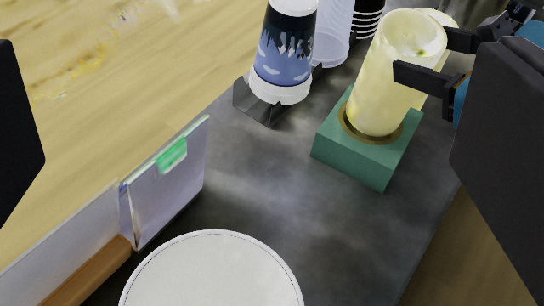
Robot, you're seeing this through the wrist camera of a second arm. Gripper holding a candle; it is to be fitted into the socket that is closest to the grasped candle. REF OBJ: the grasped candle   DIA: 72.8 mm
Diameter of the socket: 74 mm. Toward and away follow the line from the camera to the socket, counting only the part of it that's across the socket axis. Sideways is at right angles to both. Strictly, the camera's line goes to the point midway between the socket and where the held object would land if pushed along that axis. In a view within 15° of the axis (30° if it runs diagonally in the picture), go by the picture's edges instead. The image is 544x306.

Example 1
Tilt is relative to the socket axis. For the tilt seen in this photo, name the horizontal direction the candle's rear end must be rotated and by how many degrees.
Left, 3°
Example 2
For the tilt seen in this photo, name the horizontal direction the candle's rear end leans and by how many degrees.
Right, 3°
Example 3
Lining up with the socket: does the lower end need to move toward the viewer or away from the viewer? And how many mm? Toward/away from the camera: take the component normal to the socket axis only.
1.3 mm away
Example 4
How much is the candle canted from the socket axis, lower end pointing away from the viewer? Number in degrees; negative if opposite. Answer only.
8
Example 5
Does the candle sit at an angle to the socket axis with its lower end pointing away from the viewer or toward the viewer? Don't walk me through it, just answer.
away
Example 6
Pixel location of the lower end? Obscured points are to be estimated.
(372, 113)
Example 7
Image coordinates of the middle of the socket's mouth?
(370, 119)
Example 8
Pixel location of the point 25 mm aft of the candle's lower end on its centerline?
(378, 102)
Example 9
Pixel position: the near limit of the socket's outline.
(363, 138)
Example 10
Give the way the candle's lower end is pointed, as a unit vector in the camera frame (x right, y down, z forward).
[-0.11, 0.51, 0.86]
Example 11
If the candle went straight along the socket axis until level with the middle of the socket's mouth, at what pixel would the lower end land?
(370, 120)
